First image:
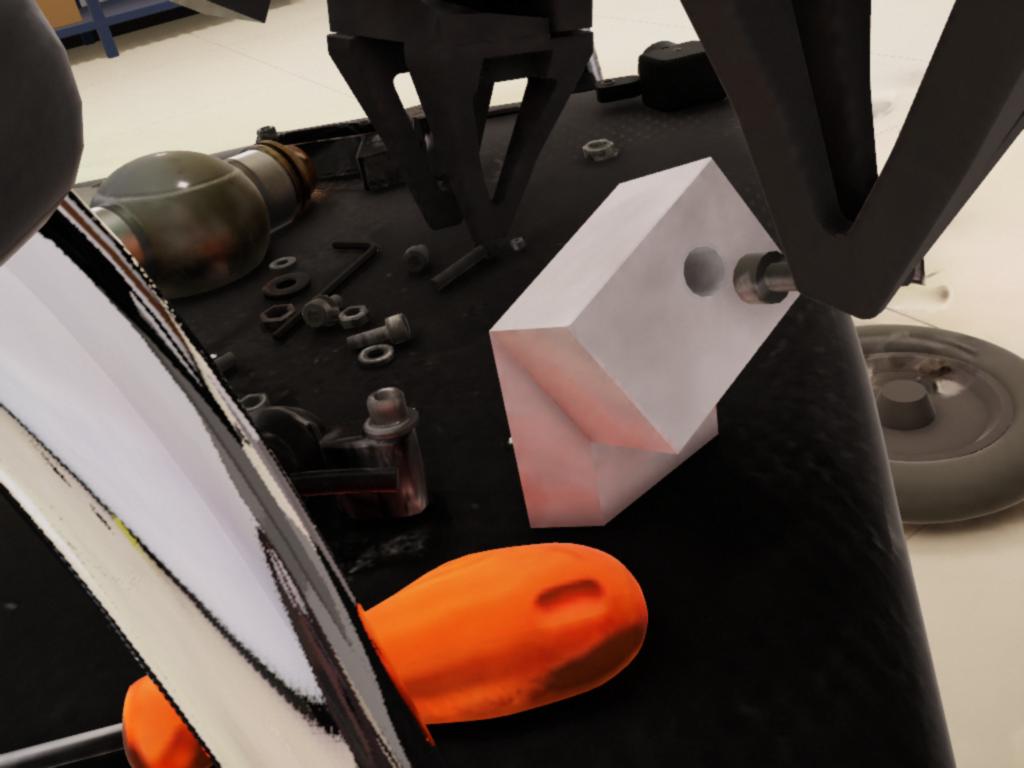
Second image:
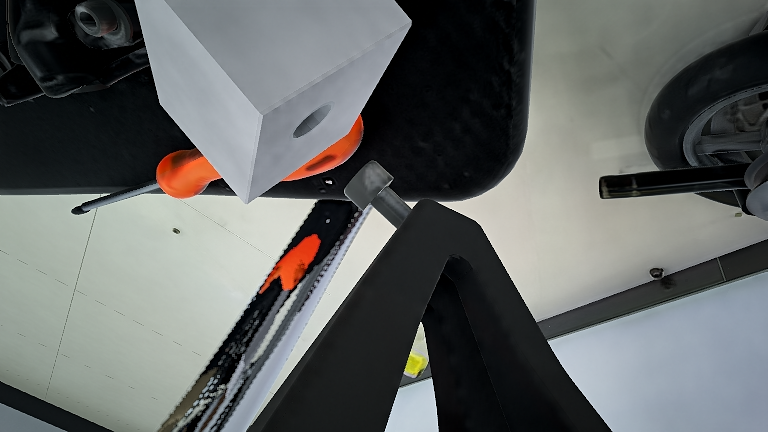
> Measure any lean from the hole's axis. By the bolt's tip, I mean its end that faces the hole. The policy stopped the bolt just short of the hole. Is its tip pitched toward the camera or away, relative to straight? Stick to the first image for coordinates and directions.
Its tip is pitched toward the camera.
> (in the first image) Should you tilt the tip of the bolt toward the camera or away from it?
away
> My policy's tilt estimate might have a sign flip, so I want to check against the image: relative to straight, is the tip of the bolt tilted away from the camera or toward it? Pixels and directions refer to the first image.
The tip is tilted toward the camera.
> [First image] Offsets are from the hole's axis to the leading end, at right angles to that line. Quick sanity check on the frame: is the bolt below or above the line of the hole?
Below
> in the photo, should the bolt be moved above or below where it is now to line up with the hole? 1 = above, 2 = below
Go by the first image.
1
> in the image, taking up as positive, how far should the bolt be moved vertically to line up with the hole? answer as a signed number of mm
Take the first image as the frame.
+2.5 mm
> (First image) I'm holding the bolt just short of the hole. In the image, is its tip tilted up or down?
Up
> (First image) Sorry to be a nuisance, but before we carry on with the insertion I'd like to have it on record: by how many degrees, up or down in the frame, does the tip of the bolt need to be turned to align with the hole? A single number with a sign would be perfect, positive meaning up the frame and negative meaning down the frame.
-2°
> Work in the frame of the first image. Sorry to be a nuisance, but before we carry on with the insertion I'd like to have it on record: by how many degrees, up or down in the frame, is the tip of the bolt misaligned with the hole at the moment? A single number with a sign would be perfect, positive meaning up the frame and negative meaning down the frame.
+2°
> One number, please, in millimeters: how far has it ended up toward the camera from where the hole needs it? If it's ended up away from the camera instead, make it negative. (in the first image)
+1.2 mm
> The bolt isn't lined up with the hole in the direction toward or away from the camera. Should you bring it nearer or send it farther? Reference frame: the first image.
Farther
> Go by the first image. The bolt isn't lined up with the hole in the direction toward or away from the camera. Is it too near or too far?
Too near
